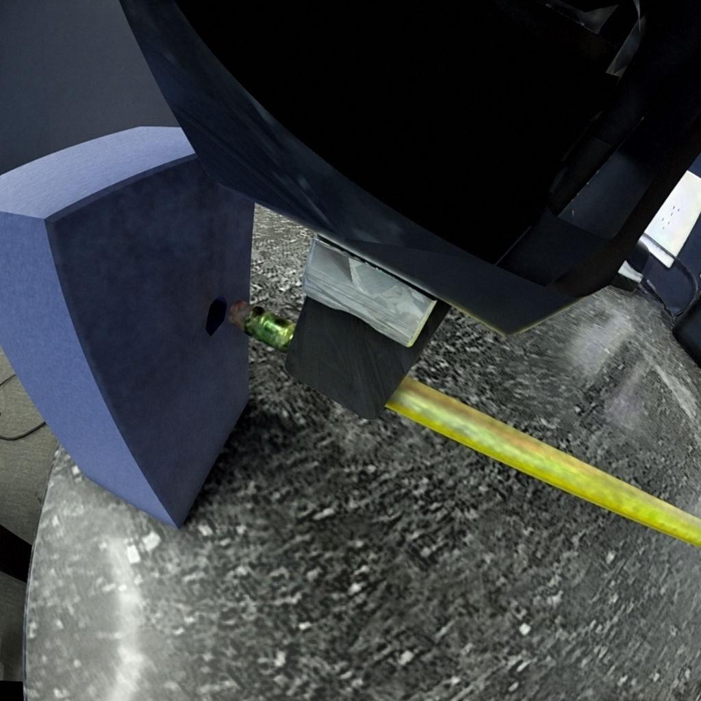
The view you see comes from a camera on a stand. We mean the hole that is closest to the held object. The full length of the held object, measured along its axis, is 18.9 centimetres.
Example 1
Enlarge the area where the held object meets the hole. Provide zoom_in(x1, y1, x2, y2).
zoom_in(180, 250, 330, 400)
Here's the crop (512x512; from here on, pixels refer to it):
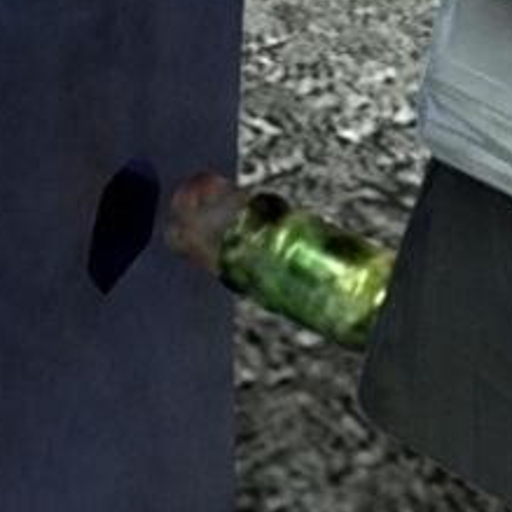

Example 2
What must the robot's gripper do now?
Tilt the held object's rear end 9° up in the image and 7° away from the camera, pivoting on its leading end. Move the held object 2.4 mm down in the image. Then guide it straight in.
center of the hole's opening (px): x=125, y=225
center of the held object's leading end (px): x=186, y=208
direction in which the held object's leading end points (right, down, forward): [-0.89, -0.43, 0.16]
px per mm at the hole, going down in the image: 14.2
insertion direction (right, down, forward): [-0.95, -0.29, 0.04]
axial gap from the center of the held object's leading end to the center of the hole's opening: 4.1 mm
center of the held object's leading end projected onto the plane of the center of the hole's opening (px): x=136, y=193
